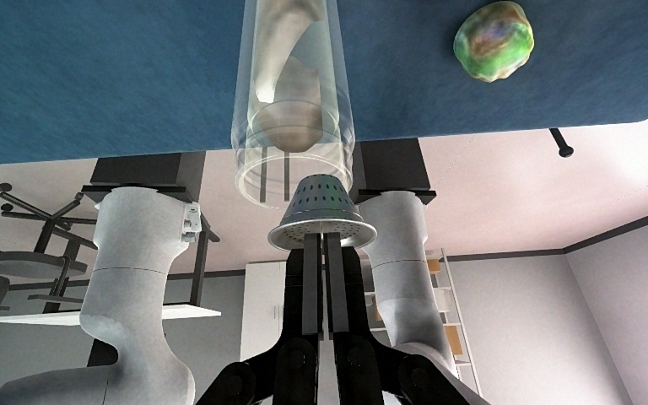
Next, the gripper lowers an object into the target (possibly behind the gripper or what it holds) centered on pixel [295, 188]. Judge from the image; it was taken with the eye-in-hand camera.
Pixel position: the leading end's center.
[320, 185]

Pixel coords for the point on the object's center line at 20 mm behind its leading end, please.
[321, 224]

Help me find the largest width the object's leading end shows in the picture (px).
45

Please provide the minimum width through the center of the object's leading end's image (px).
22

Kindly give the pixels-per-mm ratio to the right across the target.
2.1

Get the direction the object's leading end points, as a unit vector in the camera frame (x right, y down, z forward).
[-0.05, -0.90, 0.44]

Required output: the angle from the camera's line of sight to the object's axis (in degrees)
60.5

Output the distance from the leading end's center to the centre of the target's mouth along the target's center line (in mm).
0.4

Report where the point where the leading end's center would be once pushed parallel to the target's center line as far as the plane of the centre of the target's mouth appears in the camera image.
[319, 184]

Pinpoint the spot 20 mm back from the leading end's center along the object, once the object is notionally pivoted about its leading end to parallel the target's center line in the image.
[322, 224]

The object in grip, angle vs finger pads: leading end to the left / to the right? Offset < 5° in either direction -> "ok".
ok

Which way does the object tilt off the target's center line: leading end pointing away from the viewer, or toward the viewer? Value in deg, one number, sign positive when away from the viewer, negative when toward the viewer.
-0.3

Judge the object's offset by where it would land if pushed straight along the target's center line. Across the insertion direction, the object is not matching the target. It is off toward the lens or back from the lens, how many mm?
Toward the lens, 3.0 mm.

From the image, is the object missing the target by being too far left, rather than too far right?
No
